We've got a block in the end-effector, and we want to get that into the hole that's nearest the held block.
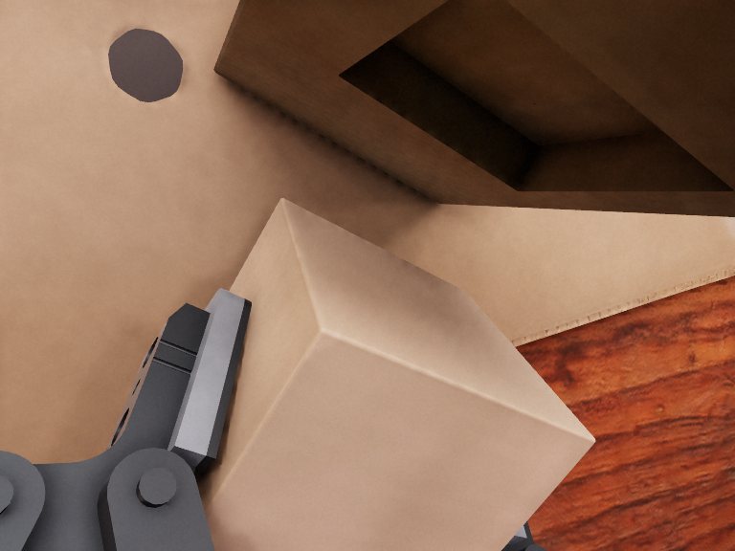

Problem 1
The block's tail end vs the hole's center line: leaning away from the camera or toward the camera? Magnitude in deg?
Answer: 15 degrees away
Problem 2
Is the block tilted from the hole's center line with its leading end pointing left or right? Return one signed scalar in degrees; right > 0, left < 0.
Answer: +9
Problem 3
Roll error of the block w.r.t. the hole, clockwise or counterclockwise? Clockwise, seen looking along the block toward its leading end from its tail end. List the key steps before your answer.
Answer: Across its leading end, its midline runs from (295,244) to (518,349)
Matched to the hole, that would run from (295,242) to (520,352)
So it's rolled about 2° clockwise
Answer: clockwise
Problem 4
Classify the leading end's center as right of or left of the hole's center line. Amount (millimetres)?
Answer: 0.4 mm left
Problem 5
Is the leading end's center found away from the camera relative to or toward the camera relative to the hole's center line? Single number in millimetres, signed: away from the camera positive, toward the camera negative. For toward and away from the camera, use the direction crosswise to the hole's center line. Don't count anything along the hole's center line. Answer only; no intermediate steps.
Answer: +2.6
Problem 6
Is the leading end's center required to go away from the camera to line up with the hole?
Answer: no
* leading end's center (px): (419,302)
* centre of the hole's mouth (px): (505,124)
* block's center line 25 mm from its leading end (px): (357,393)
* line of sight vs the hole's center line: 68 degrees
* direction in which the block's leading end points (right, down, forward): [0.52, -0.81, -0.26]
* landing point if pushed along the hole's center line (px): (501,128)
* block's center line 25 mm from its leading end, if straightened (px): (368,411)
